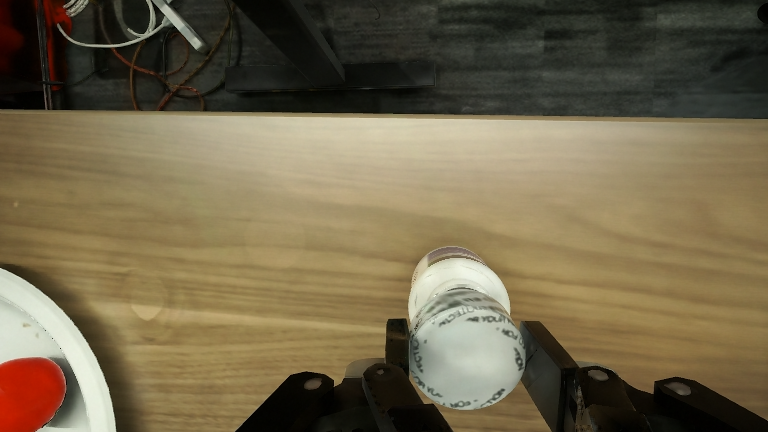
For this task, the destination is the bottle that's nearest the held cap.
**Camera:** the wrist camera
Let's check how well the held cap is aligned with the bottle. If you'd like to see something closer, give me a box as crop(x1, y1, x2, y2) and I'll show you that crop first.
crop(350, 250, 510, 410)
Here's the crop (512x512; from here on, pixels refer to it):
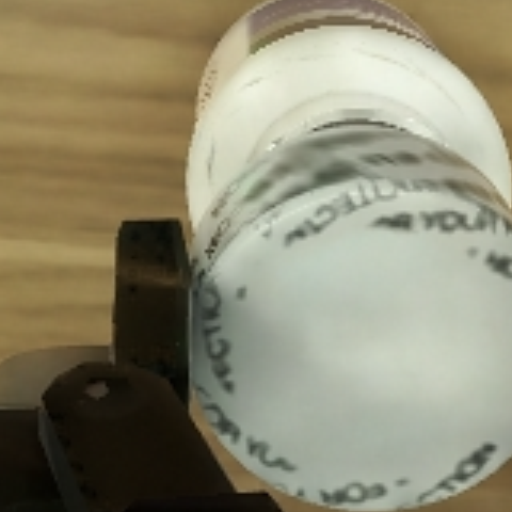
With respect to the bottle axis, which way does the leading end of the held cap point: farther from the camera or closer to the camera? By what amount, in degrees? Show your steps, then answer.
Leading end at [353, 274]
10 mm back along its center line: [368, 320]
If it were straight, that would be at [360, 301]
The difference has a component of 21.0 px farther from the camera
At about 9.09 px/mm, that's 21.0 / 9.09 = 2.3 mm
Its tail end leans asin(2.3 / 10) = 13° that way, so its leading end points closer to the camera
=> Closer, 13°
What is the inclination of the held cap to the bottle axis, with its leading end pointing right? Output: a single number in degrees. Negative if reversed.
-1
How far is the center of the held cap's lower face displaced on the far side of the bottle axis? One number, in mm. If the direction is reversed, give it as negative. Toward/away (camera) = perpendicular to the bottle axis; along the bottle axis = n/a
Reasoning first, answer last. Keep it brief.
Leading end at [353, 274], bottle at [360, 228]
Gap along the axis ≈ 16.9 mm
Pushed straight on, it lands at [343, 235]
Its miss has a component of 2.7 px farther from the camera
Scale that way ≈ 7.79 px/mm
Offset = 2.7 / 7.79 = 0.3 mm
=> 0.3
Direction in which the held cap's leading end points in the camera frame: [0.01, -0.25, 0.97]
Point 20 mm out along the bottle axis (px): [375, 274]
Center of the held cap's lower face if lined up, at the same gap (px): [372, 266]
